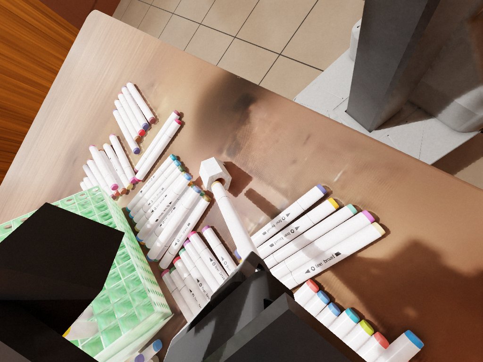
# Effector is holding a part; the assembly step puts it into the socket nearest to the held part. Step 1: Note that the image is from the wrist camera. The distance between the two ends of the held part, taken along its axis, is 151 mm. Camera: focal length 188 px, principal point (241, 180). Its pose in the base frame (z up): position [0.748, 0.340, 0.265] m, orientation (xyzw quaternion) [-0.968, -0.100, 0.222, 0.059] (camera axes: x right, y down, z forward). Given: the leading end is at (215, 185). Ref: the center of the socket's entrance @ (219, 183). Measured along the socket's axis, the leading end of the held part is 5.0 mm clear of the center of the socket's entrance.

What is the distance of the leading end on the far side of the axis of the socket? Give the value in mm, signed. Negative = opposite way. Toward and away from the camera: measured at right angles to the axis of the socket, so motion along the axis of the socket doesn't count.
-3.9
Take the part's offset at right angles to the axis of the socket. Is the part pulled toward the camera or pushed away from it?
pulled
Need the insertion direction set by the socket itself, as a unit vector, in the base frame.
[-0.76, 0.49, -0.43]
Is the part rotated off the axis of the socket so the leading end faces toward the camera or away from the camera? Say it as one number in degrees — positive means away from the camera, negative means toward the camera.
0
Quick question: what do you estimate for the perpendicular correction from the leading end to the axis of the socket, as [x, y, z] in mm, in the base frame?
[3.7, 1.1, -5.2]
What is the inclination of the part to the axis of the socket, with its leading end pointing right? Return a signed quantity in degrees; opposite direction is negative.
+1
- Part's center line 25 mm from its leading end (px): (221, 195)
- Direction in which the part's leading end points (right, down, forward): [-0.37, -0.54, 0.75]
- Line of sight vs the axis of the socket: 38°
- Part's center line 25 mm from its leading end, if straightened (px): (221, 195)
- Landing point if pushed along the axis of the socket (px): (214, 183)
